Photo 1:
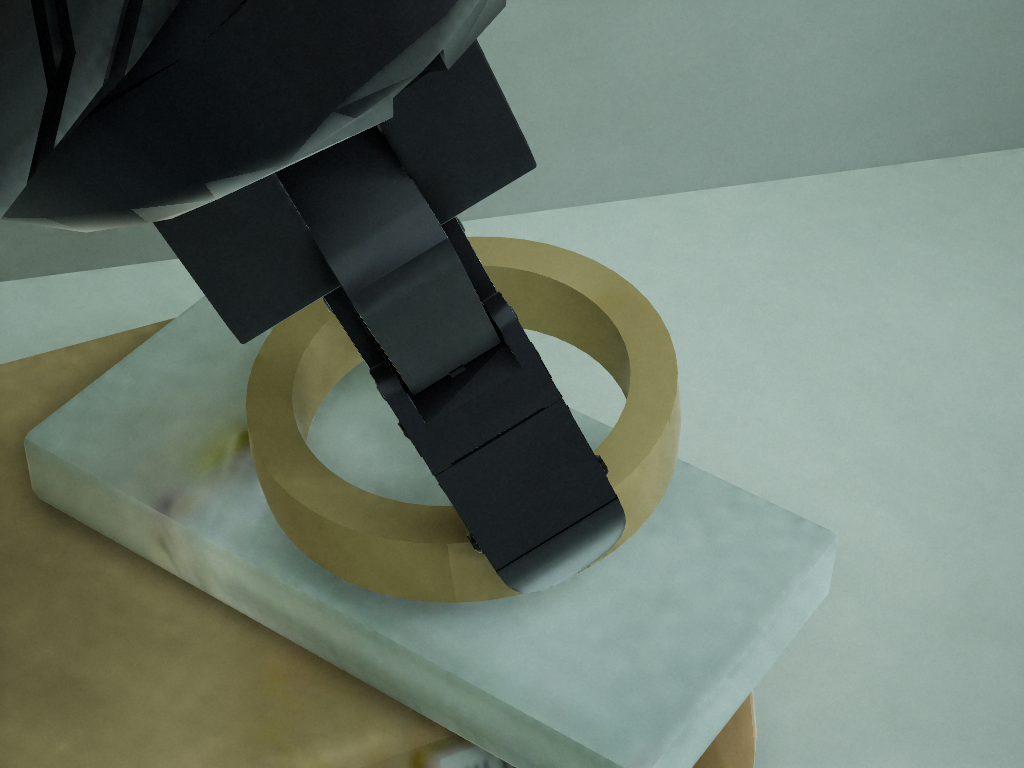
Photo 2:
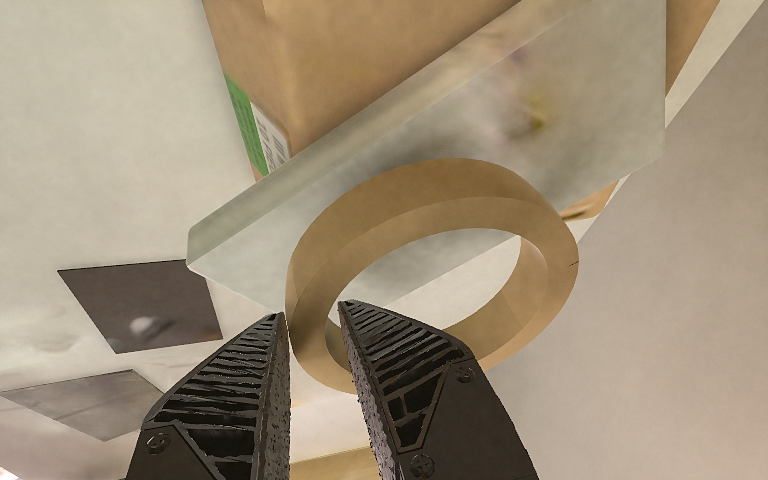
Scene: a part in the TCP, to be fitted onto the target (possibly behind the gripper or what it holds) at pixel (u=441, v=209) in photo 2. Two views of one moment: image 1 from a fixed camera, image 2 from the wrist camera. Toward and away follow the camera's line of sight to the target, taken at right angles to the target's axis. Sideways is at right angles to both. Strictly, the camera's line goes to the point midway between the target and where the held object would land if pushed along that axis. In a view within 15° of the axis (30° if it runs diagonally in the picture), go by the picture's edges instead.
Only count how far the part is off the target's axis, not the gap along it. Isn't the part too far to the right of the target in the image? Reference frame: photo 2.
No

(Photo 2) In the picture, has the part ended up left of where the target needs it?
Yes

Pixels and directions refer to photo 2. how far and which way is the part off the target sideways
16.6 mm left

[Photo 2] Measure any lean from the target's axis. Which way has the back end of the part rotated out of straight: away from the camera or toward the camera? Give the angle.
Toward the camera, 6°
